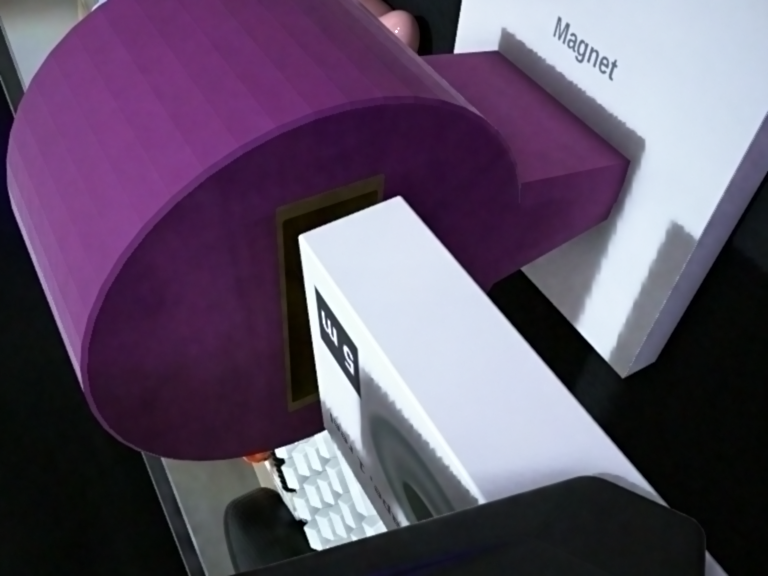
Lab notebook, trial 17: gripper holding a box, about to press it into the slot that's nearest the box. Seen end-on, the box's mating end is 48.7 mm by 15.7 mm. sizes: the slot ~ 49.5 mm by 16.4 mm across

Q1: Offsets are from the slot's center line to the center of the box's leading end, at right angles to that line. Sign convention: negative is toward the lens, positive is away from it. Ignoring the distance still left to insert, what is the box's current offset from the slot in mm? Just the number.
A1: -9.3

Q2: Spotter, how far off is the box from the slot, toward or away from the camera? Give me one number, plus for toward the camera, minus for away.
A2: +9.3 mm

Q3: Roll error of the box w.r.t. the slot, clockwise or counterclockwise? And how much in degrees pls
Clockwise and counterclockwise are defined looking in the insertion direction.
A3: 4° counterclockwise

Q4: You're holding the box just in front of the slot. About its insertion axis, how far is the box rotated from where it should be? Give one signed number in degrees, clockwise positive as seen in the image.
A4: -4°

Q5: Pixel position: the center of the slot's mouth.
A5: x=329, y=309

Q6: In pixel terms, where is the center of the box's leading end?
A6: x=355, y=324

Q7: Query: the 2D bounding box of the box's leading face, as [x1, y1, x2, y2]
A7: [296, 193, 400, 424]

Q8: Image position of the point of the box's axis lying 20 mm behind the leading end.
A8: x=422, y=421

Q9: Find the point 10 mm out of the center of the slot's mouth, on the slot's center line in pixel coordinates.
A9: x=356, y=349

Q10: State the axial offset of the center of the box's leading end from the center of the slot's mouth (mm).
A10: 11.6

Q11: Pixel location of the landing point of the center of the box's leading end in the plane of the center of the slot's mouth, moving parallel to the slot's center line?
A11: x=321, y=276

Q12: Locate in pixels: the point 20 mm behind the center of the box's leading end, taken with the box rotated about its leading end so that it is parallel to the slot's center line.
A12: x=423, y=422
